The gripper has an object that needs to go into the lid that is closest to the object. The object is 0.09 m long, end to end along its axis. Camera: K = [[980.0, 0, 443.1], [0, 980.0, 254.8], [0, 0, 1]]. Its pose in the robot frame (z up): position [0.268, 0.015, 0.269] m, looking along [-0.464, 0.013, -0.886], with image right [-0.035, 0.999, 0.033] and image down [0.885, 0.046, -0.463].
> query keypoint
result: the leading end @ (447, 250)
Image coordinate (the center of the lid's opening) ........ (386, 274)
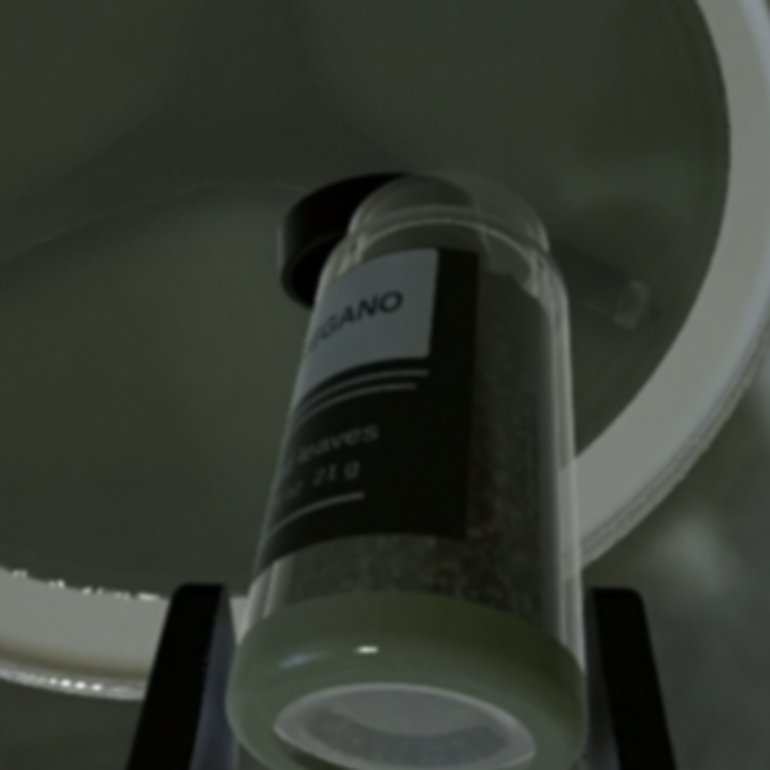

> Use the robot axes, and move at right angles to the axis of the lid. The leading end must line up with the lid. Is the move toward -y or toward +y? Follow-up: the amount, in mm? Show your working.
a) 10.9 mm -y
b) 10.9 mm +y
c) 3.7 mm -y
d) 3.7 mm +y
Move to the right ≈ -12.8 mm, along [-0.16, 0.98, 0.07]
Move further from the camera ≈ 24.1 mm, along [0.01, 0.07, -1.00]
y: -12.8 × 0.98 + 24.1 × 0.07 = -10.9 mm
=> a
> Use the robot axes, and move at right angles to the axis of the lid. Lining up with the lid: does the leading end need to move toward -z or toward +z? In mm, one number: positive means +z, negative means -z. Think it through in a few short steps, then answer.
Move to the right ≈ -12.8 mm, along [-0.16, 0.98, 0.07]
Move further from the camera ≈ 24.1 mm, along [0.01, 0.07, -1.00]
z: -12.8 × 0.07 + 24.1 × -1.0 = -25.0 mm
=> -25.0
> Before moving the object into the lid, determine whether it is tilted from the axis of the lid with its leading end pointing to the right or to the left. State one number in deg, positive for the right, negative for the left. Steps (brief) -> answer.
Leading end at (447, 250)
50 mm back along its center line: (427, 470)
If it were straight, that would be at (487, 516)
The difference has a component of 54.2 px to the left
At about 6.39 px/mm, that's 54.2 / 6.39 = 8.5 mm
Its tail end leans asin(8.5 / 50) = 10° that way, so its leading end points to the right
=> 10
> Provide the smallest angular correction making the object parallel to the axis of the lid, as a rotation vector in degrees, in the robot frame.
[-3, 20, 11]
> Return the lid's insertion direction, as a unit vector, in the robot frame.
[-0.99, -0.16, -0.02]
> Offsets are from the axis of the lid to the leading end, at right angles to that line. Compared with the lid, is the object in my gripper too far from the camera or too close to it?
It's too close to the camera.
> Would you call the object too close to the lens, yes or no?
Yes
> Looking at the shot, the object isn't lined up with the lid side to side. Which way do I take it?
Left
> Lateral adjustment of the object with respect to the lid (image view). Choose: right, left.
Left
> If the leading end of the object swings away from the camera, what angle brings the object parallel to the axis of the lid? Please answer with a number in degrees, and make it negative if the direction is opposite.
-21
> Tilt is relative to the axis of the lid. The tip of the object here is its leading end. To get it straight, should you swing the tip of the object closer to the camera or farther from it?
closer
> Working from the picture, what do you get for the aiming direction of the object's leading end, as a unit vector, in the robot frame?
[-0.93, 0.04, -0.36]
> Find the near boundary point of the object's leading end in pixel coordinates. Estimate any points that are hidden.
(446, 170)
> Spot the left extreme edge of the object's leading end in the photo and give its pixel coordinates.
(349, 252)
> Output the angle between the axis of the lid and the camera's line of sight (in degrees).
62°
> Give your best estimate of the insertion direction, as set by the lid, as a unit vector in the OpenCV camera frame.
[-0.13, -0.87, 0.47]
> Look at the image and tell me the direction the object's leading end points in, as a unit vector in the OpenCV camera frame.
[0.06, -0.66, 0.75]
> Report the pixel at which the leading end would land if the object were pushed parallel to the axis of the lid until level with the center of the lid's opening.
(441, 208)
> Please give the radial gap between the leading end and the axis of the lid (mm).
27.2 mm
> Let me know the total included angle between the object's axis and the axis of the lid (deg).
23°
